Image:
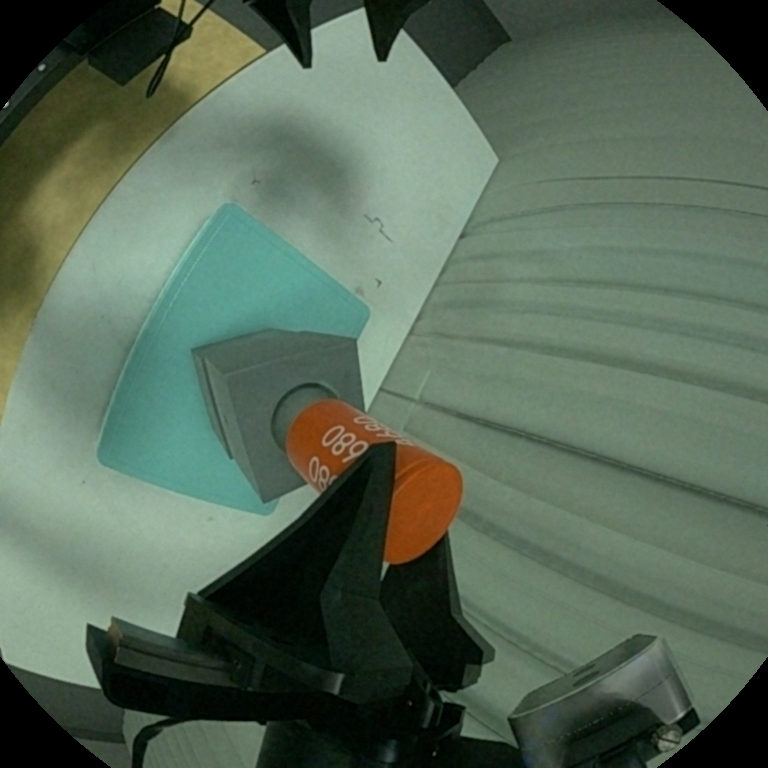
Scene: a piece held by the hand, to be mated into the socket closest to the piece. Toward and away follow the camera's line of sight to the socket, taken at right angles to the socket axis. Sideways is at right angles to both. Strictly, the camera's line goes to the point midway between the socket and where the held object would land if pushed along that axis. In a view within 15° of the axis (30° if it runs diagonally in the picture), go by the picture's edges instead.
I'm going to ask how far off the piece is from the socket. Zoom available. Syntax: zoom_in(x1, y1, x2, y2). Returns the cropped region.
zoom_in(180, 280, 520, 620)
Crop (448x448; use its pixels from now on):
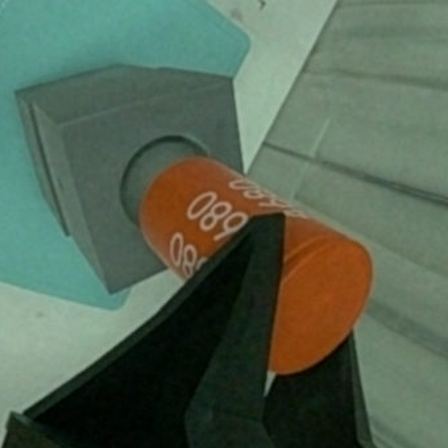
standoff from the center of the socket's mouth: 32 mm
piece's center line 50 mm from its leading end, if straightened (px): (266, 258)
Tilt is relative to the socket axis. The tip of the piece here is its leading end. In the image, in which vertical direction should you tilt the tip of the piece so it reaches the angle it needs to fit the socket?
Down
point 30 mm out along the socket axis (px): (200, 206)
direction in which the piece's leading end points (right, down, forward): [-0.60, -0.25, 0.76]
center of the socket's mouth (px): (169, 186)
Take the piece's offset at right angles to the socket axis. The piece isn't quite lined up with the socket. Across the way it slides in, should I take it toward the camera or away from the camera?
away
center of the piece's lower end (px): (190, 209)
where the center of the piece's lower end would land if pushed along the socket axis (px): (157, 186)
